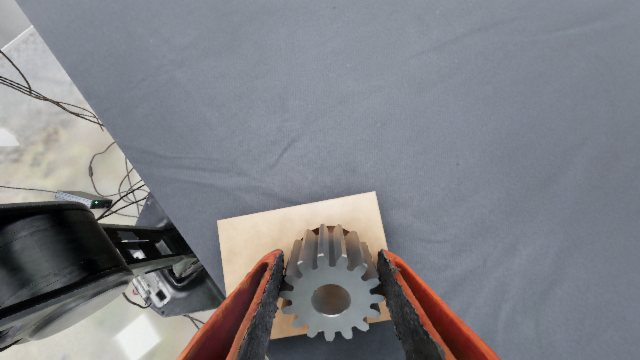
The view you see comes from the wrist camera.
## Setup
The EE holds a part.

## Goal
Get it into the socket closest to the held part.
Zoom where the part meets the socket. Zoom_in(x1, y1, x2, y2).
zoom_in(230, 170, 410, 350)
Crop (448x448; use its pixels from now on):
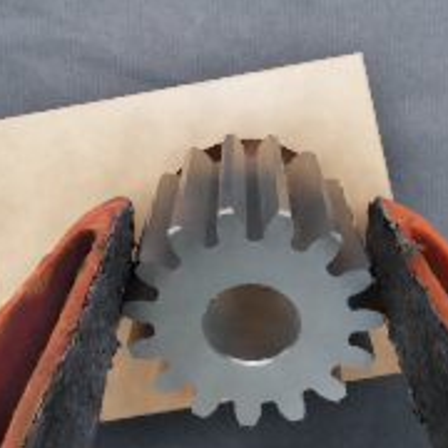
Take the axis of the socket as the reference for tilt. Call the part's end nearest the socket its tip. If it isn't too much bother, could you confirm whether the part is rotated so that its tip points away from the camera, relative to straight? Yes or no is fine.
No
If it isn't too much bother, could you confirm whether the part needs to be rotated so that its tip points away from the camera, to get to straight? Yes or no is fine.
Yes
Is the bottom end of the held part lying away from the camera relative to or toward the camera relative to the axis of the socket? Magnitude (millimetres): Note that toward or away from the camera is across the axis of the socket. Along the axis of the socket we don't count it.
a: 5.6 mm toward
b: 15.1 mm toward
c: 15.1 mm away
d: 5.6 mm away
a
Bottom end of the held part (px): [248, 223]
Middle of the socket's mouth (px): [248, 234]
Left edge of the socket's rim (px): [153, 233]
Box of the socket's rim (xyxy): [155, 138, 343, 333]
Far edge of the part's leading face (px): [248, 306]
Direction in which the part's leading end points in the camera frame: [0.03, -0.24, 0.97]
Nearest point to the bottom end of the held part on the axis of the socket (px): [248, 250]
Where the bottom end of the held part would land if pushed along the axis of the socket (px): [248, 209]
